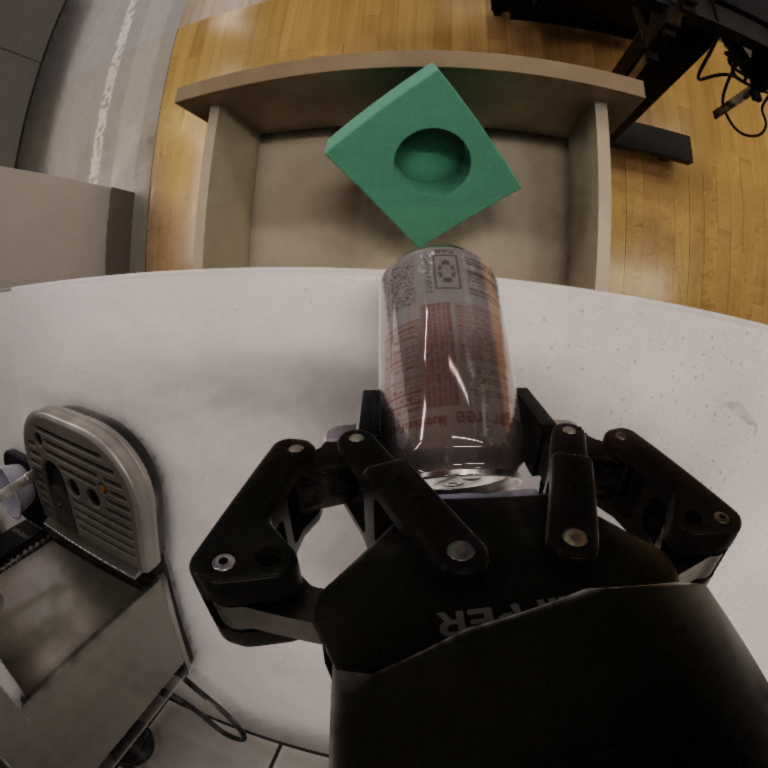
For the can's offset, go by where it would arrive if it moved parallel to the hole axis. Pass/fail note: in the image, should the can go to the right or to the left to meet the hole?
To the right
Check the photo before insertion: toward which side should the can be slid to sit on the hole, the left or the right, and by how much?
The right, 14 mm
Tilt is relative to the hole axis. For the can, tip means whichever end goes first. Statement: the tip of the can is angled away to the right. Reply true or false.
true
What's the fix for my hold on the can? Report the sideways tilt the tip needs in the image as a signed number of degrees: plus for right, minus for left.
-4°
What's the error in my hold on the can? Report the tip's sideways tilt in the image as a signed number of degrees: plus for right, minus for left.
4°
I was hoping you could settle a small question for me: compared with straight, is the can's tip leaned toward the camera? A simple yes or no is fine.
Yes
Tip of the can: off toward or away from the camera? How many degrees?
Toward, 10°
